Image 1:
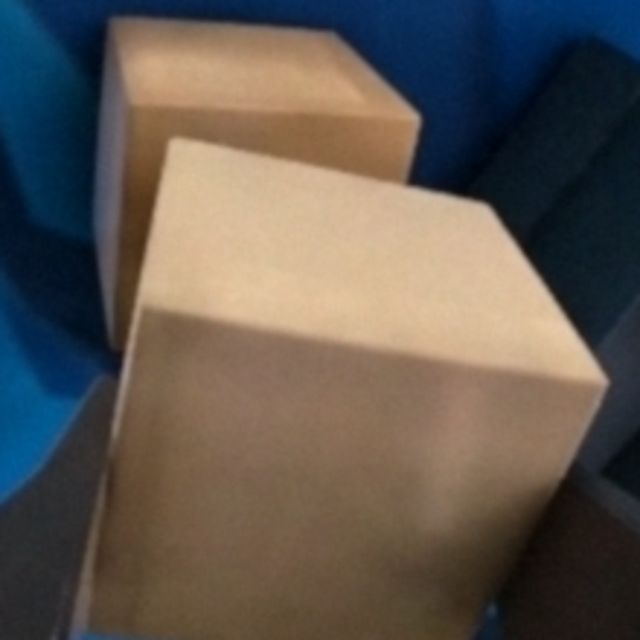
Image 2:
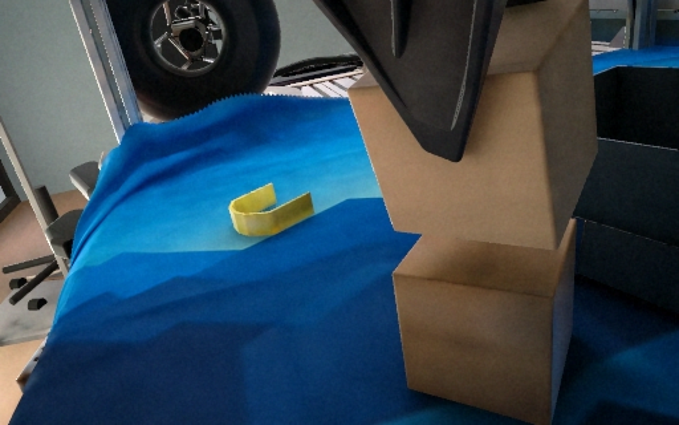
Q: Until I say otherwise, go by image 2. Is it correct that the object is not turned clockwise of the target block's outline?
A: No

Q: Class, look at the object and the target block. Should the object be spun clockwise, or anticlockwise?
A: anticlockwise

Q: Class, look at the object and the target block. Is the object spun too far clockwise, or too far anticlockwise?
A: clockwise

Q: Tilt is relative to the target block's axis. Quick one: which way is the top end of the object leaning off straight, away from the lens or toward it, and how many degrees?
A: Toward the lens, 10°

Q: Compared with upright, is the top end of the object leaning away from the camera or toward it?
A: toward

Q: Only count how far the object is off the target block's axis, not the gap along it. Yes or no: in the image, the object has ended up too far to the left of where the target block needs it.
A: No

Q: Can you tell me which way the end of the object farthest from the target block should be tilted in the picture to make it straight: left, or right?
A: Right

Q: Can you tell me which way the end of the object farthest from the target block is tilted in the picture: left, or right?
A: Left

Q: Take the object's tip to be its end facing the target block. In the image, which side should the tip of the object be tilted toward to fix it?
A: Left
